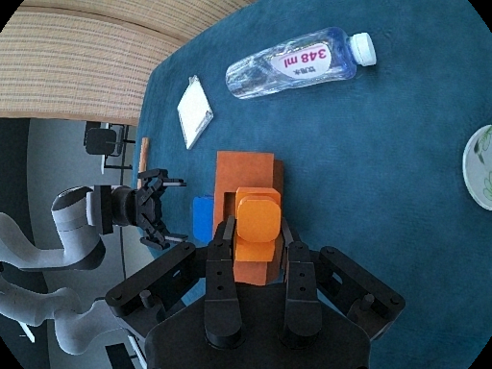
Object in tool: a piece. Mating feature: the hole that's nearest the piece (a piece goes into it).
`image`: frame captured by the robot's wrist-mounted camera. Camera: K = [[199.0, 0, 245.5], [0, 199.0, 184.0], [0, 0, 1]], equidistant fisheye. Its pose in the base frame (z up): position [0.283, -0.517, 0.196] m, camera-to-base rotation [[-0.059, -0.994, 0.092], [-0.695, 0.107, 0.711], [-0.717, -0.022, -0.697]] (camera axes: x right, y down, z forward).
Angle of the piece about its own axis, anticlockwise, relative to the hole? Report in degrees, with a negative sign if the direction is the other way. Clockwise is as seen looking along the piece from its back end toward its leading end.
1.1
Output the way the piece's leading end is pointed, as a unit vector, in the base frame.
[0.17, 0.69, -0.70]
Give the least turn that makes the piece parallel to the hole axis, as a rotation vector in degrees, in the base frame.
[0, 5, 5]
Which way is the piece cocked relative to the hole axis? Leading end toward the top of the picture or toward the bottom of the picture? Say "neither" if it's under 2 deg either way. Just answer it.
Up
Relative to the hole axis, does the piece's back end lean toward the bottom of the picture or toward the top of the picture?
Down
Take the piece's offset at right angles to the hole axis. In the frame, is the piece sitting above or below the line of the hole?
Above
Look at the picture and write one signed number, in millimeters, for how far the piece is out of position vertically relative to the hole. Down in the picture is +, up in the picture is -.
-6.2 mm
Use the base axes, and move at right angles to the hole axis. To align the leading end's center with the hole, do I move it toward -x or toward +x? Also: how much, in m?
0.0053 m -x
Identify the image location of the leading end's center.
(254, 221)
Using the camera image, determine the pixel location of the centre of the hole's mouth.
(240, 227)
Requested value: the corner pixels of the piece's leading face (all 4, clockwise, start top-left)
(238, 186), (274, 188), (270, 253), (236, 252)
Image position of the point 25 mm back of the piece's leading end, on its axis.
(256, 230)
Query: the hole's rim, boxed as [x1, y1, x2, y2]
[221, 191, 260, 260]
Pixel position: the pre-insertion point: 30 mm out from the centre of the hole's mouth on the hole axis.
(238, 233)
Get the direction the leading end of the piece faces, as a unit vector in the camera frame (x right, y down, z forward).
[0.01, -0.08, 1.00]
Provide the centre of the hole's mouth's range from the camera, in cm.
19.4 cm
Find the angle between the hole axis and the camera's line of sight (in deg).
9.9
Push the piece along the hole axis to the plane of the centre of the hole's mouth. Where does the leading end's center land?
(254, 220)
